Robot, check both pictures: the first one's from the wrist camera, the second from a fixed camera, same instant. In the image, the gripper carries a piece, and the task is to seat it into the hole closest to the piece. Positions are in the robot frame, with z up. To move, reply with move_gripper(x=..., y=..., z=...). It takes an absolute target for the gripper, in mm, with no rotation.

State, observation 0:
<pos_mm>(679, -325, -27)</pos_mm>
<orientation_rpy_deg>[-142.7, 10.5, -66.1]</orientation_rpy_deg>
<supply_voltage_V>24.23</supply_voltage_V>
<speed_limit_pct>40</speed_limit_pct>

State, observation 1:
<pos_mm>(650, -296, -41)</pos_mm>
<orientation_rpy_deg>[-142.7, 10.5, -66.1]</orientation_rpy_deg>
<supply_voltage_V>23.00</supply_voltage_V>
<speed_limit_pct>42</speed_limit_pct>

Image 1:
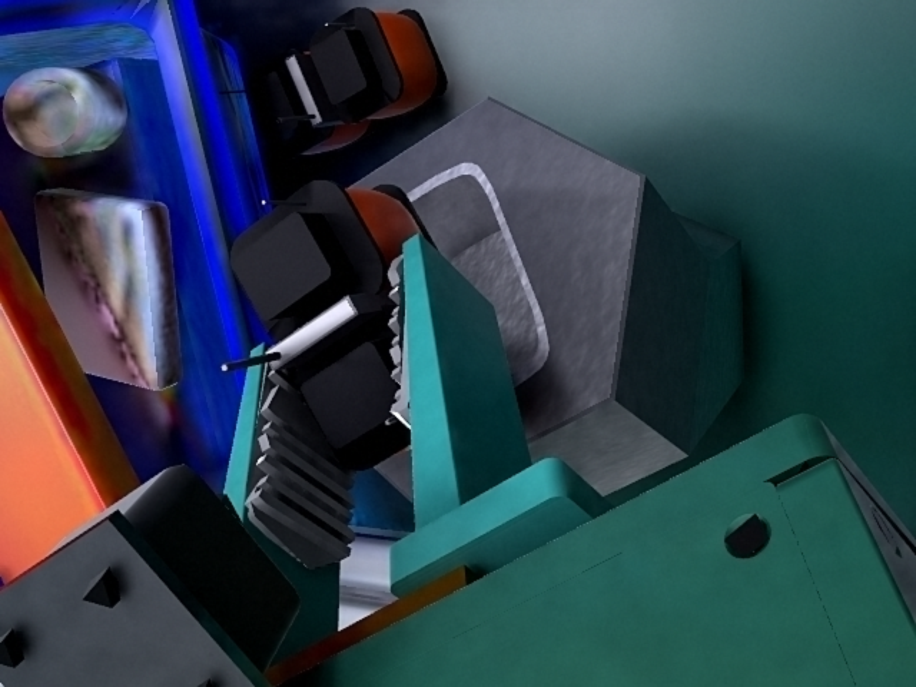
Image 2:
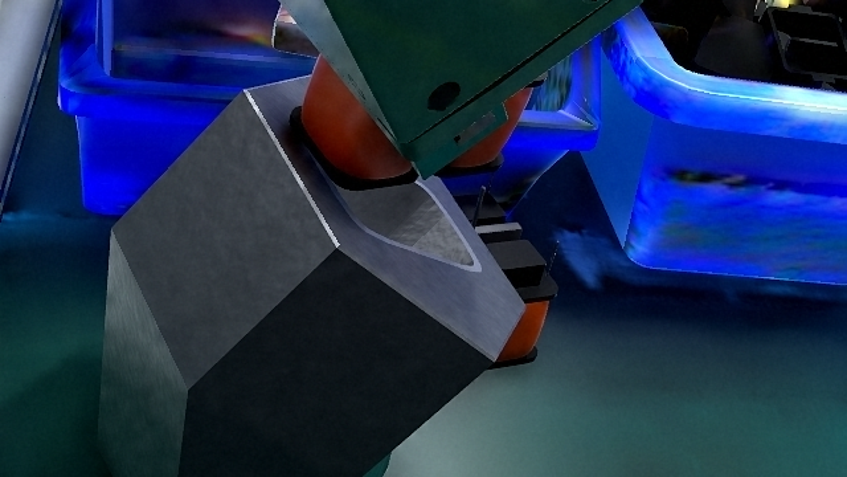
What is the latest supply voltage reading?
23.00 V
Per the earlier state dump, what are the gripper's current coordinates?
(650, -296, -41)
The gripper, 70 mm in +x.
move_gripper(x=720, y=-296, z=-41)
